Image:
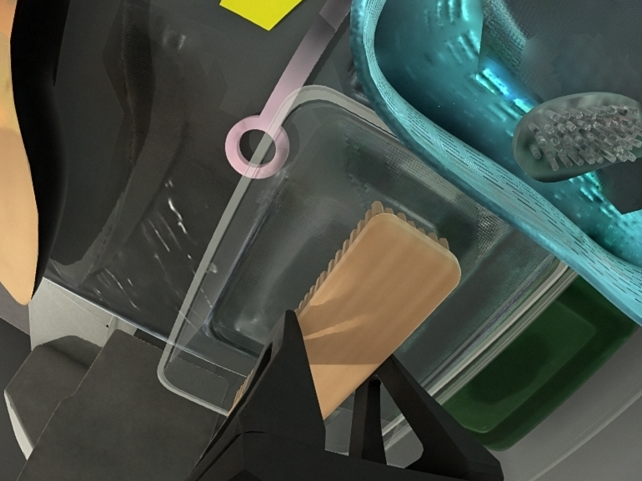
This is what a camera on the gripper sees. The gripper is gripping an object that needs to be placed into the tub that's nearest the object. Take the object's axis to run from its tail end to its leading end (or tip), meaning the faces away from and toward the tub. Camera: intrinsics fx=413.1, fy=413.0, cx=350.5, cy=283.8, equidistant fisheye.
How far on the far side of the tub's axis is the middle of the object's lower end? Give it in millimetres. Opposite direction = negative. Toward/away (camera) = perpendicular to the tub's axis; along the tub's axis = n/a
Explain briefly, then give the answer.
Leading end at [324, 330], tub at [333, 332]
Gap along the axis ≈ 2.6 mm
Pushed straight in, it lands at [324, 326]
Its miss has a component of 5.2 px nearer to the camera
Scale that way ≈ 1.66 px/mm
Offset = 5.2 / 1.66 = 3.1 mm
Final answer: -3.1
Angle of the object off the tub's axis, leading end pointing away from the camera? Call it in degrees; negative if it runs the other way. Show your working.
If it were straight, the object would be seen about 42° from end-on
It's seen about 40° from end-on
Its tail end leans 42 - 40 = 2° nearer to the camera, so its leading end points further from the camera
Final answer: 2
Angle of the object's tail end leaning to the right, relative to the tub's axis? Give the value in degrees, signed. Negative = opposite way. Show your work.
Leading end at [324, 330]
20 mm back along its center line: [319, 362]
If it were straight, that would be at [320, 362]
The difference has a component of 0.6 px to the left
At about 2.46 px/mm, that's 0.6 / 2.46 = 0.2 mm
Its tail end leans asin(0.2 / 20) = 1° that way, so its leading end points to the right
Final answer: -1
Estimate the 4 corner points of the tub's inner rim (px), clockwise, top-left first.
[311, 70], [574, 256], [346, 461], [157, 381]
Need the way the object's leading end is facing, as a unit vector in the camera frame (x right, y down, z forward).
[0.05, -0.55, 0.83]
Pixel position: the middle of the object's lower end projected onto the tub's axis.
[332, 336]
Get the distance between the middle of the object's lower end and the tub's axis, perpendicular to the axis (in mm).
5.1 mm
